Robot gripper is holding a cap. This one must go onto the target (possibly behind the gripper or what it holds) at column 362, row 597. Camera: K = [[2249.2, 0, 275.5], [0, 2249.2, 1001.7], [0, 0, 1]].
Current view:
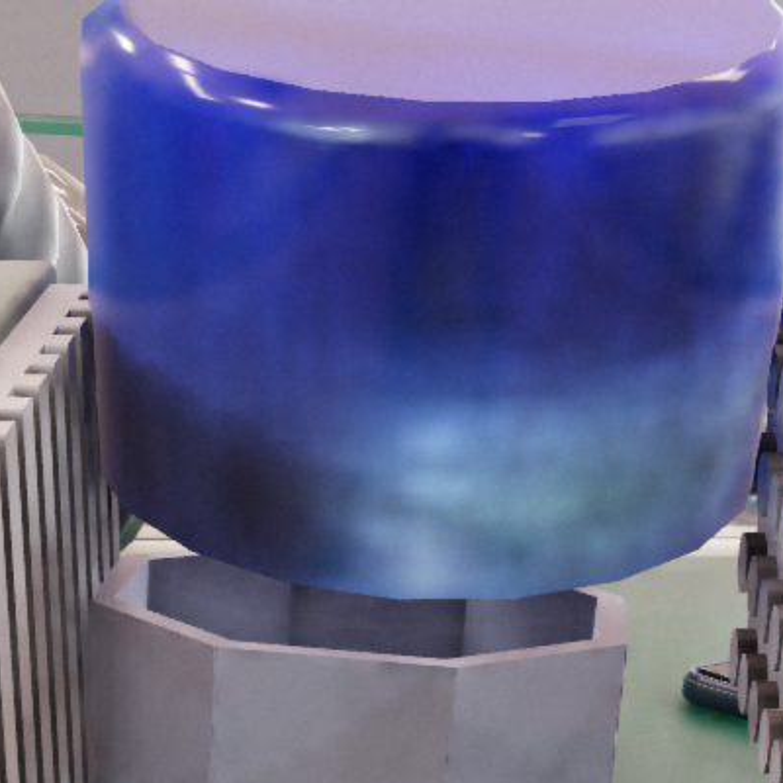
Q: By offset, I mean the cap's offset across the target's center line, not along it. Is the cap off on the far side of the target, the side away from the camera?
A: Yes
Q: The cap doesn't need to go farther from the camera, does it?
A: No, it doesn't.
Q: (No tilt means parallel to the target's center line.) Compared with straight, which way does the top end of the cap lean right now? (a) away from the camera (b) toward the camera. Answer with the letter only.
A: b
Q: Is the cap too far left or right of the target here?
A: right
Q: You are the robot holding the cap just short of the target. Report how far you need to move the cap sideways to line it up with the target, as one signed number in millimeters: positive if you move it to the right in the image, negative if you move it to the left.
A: -2.5 mm
